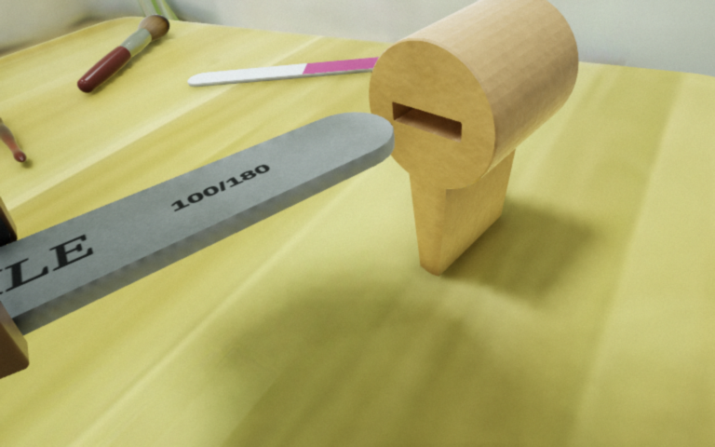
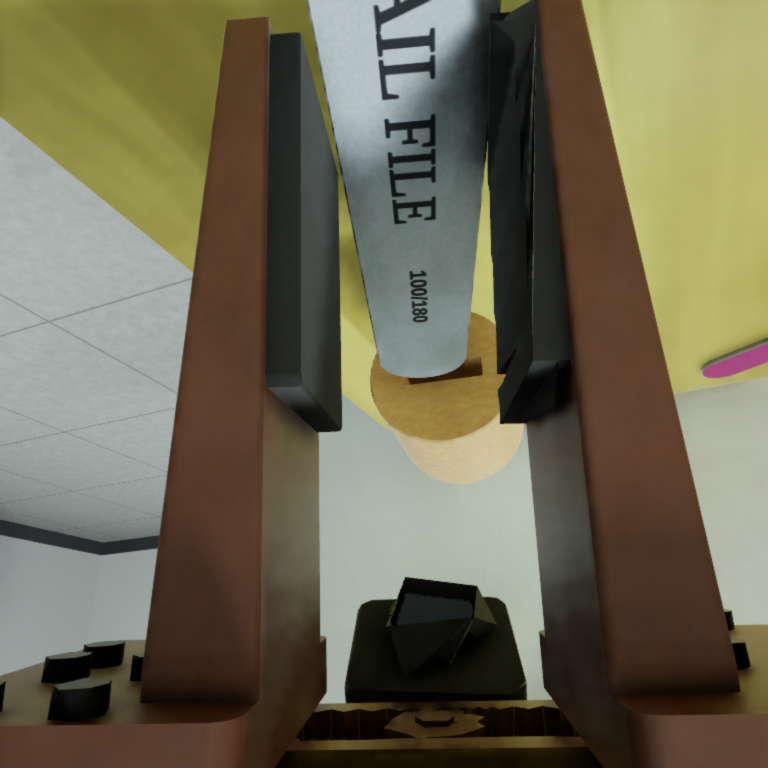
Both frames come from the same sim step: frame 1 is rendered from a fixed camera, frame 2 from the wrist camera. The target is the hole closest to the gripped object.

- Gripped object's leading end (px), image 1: (384, 124)
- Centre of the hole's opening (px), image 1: (425, 121)
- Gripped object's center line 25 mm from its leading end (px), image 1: (281, 169)
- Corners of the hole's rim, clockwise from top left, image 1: (392, 101), (461, 122), (461, 143), (393, 120)
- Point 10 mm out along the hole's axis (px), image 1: (398, 138)
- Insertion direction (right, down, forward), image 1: [0.70, -0.54, 0.47]
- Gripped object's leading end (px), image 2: (423, 371)
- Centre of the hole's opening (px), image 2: (441, 371)
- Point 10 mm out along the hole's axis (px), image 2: (435, 354)
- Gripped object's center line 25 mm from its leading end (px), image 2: (420, 320)
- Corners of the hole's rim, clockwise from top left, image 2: (401, 367), (480, 356), (482, 375), (402, 385)
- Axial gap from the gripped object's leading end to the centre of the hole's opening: 16.8 mm
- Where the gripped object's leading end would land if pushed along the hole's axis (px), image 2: (434, 398)
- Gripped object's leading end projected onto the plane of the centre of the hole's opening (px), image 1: (432, 94)
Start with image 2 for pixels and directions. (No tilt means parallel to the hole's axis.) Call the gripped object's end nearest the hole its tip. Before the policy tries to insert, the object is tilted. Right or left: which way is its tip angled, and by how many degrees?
Left, 8 degrees
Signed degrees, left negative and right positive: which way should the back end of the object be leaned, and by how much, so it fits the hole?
-8°
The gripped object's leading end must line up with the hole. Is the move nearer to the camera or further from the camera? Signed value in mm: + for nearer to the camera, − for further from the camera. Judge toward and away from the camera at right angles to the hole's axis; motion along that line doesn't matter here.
-6.8
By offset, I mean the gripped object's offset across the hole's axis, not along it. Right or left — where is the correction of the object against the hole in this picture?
Right
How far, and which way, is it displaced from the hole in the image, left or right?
4.3 mm left
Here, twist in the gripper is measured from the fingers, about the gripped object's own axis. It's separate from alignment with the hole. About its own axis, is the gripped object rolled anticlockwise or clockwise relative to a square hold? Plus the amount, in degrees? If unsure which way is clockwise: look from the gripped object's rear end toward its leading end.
1 degree anticlockwise
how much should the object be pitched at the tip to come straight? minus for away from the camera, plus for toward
+4°
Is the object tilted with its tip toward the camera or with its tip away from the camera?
It's tilted 4° with its tip away from the camera.
